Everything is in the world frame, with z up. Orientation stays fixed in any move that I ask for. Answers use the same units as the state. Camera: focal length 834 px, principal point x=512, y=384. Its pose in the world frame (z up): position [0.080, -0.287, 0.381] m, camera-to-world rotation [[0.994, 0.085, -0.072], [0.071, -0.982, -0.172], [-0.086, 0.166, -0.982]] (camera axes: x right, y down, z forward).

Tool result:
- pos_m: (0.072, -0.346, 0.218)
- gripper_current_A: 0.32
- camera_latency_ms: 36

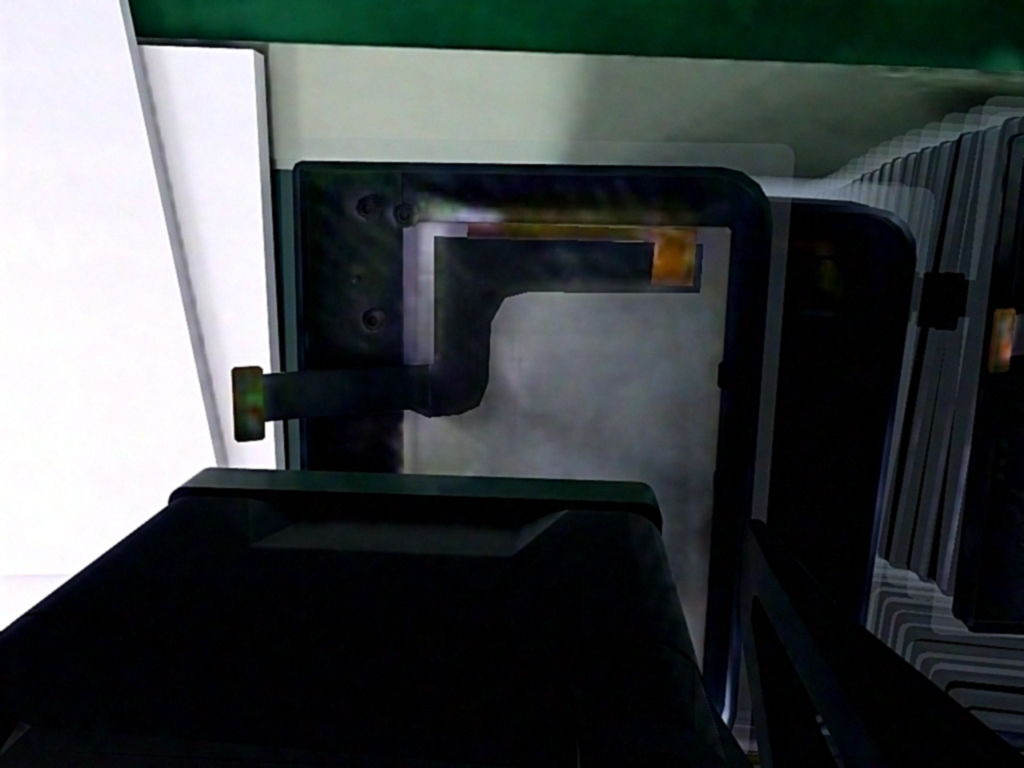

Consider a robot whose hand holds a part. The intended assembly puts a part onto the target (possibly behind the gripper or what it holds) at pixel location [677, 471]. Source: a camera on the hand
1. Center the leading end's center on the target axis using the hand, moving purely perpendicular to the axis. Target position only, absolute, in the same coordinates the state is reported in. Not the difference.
(0.106, -0.349, 0.218)
